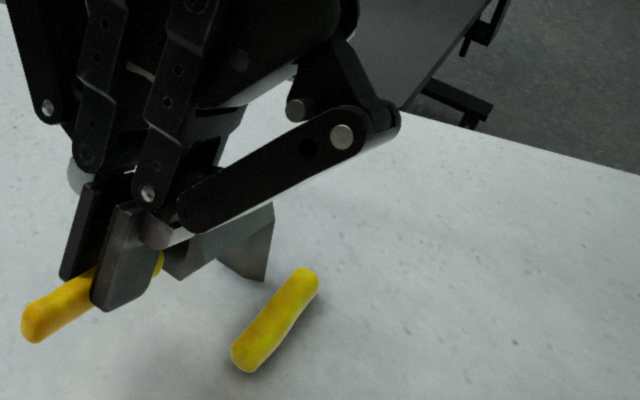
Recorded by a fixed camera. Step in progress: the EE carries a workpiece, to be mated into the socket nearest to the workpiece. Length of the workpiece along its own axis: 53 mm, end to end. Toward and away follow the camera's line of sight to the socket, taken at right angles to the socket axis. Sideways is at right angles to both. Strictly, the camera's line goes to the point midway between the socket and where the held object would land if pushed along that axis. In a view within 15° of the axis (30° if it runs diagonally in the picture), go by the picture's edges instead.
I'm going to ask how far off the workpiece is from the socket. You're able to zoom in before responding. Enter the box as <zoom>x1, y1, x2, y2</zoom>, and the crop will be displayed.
<zoom>10, 130, 220, 340</zoom>
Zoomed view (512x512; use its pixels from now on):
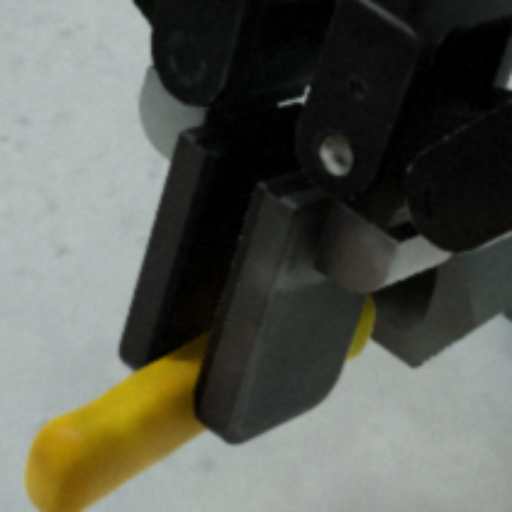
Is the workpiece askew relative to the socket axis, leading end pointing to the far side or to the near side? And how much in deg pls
0°
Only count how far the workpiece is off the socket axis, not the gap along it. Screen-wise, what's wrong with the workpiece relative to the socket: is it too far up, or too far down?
It's too far down on the screen.
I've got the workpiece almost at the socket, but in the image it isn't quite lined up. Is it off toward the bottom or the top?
bottom
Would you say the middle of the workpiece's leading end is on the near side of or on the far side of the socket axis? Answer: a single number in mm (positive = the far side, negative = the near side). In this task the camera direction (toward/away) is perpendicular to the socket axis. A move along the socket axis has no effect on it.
8.9
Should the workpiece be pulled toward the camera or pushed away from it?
pulled
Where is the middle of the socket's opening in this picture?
(391, 269)
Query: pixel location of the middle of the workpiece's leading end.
(353, 308)
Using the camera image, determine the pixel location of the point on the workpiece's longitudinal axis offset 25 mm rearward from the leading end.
(222, 379)
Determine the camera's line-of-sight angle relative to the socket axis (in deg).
48
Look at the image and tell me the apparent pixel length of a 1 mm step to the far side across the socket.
4.8
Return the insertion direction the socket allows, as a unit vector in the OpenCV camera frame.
[0.47, -0.32, 0.82]
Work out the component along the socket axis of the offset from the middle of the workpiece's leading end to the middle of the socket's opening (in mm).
1.9
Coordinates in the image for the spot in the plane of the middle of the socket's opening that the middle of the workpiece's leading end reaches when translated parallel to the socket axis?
(362, 303)
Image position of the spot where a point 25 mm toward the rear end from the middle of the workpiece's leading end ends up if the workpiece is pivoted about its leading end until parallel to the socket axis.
(224, 382)
